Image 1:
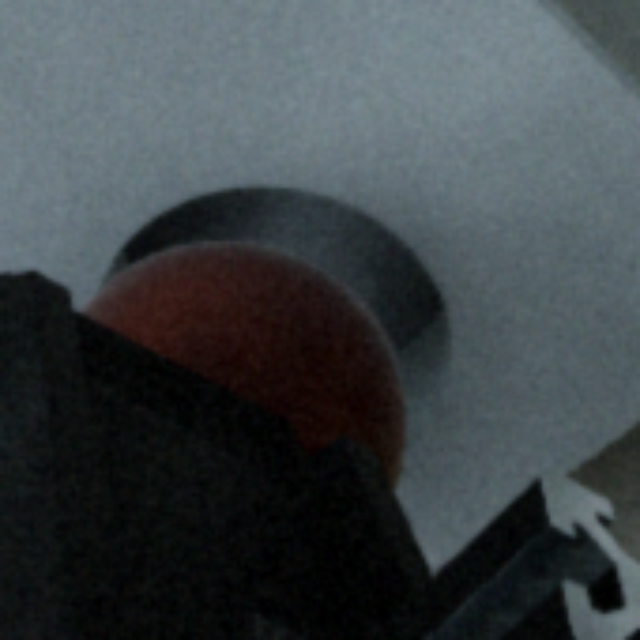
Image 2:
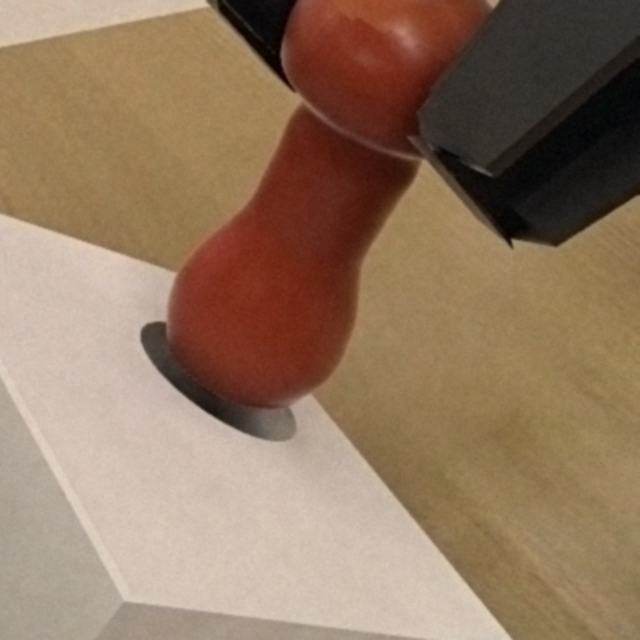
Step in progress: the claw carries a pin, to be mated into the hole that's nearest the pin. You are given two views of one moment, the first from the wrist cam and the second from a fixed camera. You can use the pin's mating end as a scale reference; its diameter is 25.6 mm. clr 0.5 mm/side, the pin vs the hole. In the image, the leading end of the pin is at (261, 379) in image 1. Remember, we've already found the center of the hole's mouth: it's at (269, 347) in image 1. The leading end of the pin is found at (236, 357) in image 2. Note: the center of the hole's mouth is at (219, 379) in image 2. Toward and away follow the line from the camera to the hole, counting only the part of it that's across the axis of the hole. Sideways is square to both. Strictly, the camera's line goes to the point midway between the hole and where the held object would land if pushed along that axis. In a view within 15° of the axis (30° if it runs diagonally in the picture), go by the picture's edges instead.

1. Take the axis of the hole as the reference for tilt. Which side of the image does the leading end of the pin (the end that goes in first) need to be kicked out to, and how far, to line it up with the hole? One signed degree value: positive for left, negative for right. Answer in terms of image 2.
6.0°
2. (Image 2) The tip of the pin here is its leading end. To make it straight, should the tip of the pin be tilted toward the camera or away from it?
The tip should be tilted 14.8° toward the camera.
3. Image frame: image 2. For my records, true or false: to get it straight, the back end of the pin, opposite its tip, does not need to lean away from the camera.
False
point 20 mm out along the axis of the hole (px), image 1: (239, 498)
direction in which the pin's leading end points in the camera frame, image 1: [0.43, -0.43, 0.79]
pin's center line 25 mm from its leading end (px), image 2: (314, 216)
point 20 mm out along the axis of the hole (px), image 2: (300, 268)
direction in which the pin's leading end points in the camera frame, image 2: [-0.30, 0.72, 0.62]
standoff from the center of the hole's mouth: 4.3 mm
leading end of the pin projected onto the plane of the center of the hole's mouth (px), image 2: (219, 380)
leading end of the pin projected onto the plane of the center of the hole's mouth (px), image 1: (267, 349)
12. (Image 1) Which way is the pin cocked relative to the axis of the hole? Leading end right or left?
right
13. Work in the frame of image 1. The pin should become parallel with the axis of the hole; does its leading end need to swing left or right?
left
